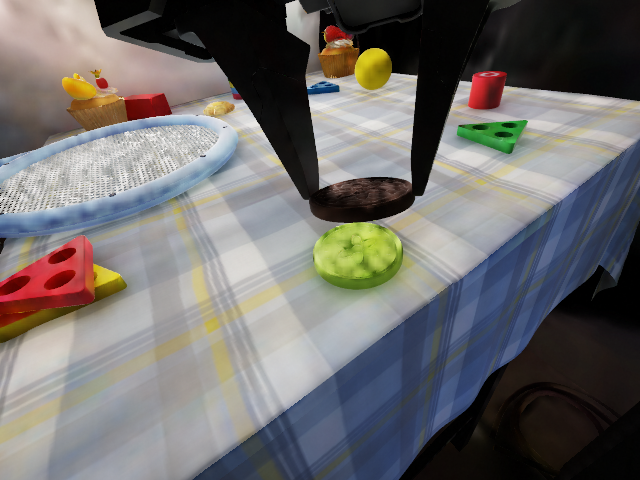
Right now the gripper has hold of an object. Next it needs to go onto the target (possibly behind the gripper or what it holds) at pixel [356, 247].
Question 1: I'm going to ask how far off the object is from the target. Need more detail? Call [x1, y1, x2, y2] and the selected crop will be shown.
[260, 150, 430, 320]
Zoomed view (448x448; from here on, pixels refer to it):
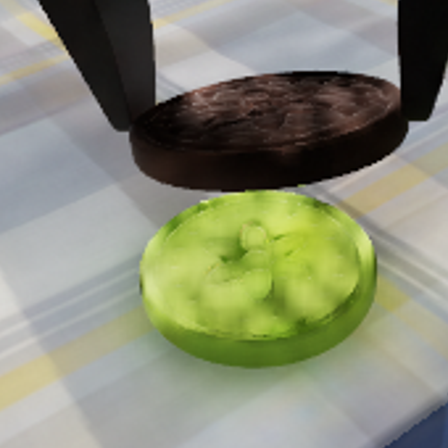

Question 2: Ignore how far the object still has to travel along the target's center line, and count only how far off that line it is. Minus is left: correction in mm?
-2.7 mm

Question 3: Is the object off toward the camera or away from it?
toward

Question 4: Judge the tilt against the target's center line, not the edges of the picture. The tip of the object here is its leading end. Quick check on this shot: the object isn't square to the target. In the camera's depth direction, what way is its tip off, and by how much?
Toward the camera, 12°

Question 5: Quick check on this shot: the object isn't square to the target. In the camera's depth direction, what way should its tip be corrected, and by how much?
Away from the camera, 12°

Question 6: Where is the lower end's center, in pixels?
[266, 144]

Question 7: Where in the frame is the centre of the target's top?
[255, 257]

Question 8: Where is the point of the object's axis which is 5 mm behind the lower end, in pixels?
[262, 115]

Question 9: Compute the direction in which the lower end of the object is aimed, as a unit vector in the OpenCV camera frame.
[0.17, 0.89, 0.43]

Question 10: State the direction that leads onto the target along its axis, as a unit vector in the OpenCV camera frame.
[0.11, 0.78, 0.61]

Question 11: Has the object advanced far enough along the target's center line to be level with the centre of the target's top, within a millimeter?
No

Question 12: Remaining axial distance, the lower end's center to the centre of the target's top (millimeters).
25.8 mm

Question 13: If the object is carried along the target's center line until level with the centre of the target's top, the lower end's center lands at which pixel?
[270, 265]

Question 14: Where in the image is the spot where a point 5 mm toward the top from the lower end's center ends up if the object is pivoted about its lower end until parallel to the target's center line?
[265, 117]

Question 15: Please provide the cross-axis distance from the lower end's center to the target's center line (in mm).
3.8 mm
